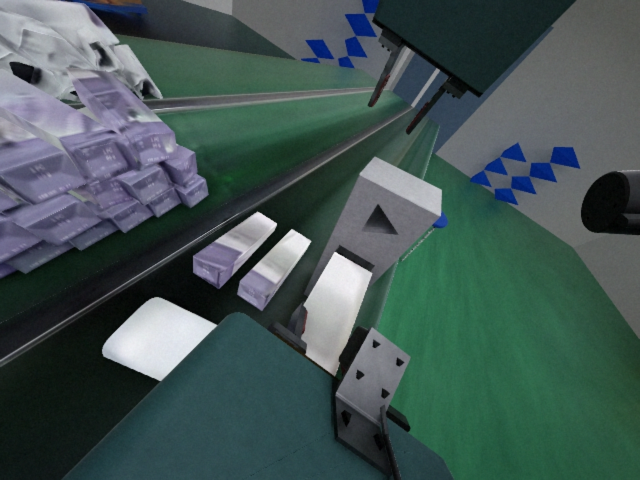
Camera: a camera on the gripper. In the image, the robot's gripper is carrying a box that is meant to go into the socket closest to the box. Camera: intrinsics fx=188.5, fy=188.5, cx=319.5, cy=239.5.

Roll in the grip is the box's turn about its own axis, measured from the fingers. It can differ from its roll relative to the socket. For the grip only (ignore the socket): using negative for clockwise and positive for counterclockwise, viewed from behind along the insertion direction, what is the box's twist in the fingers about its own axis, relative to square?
14°

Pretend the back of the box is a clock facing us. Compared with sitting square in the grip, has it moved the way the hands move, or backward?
It has moved backward, 14°.

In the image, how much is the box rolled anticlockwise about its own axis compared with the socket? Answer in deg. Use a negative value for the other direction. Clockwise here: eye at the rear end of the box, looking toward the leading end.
0

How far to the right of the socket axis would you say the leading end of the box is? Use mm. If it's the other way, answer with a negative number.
0

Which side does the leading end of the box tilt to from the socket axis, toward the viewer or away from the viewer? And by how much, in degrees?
toward, 4 degrees

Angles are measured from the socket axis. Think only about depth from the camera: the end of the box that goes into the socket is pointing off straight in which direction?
Toward the camera
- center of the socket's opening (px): (349, 264)
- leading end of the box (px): (346, 271)
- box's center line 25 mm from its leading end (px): (339, 287)
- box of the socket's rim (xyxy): [328, 244, 375, 283]
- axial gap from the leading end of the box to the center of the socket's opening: 15 mm
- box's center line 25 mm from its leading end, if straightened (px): (339, 286)
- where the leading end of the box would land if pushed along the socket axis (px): (350, 263)
